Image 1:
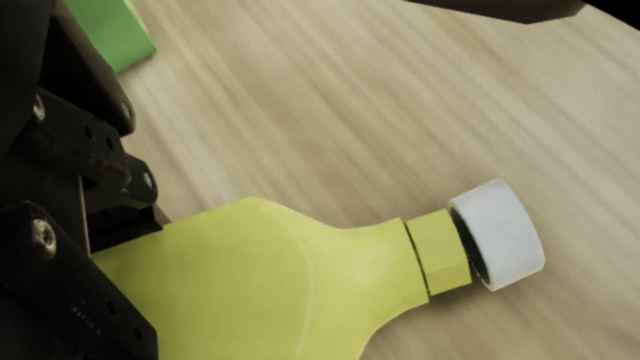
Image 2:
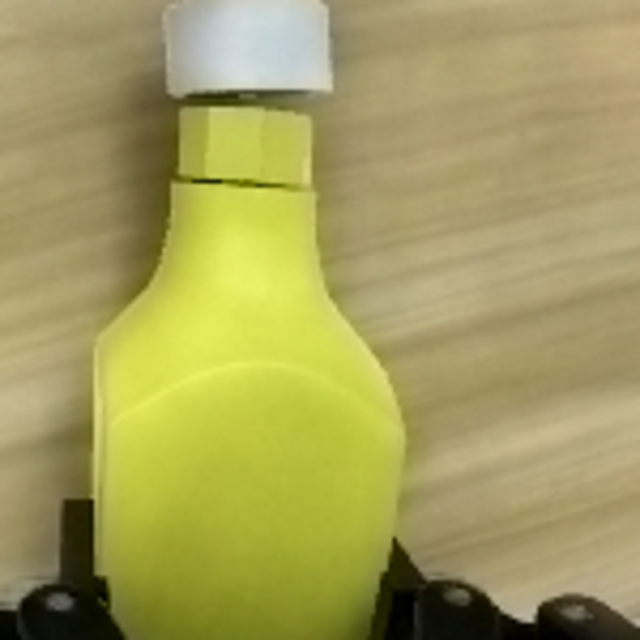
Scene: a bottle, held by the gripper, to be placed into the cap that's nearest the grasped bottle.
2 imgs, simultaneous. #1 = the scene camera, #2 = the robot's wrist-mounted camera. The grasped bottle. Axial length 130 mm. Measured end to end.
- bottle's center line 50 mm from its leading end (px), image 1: [280, 305]
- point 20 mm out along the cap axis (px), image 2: [256, 211]
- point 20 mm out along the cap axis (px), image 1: [402, 277]
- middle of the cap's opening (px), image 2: [250, 92]
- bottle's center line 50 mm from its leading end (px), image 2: [232, 410]

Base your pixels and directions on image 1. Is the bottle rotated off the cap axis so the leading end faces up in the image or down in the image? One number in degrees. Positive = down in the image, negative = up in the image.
6

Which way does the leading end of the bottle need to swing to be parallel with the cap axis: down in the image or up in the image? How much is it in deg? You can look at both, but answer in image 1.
up, 6 degrees
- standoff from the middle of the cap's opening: 3.4 mm
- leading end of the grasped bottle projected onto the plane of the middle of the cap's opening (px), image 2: [246, 92]
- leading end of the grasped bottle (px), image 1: [456, 245]
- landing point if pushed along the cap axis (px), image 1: [468, 239]
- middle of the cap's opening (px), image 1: [470, 245]
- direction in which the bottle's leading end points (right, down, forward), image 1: [0.95, -0.32, -0.02]
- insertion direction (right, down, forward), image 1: [0.90, -0.43, -0.01]
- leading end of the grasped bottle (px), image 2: [248, 112]

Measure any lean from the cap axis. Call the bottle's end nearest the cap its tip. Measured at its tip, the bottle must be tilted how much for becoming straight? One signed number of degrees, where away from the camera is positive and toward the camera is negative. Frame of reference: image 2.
-4°

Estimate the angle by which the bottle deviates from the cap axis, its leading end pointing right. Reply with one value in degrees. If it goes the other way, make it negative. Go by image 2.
5

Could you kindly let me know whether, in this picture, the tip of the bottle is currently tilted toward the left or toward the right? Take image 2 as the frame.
The tip is tilted toward the right.
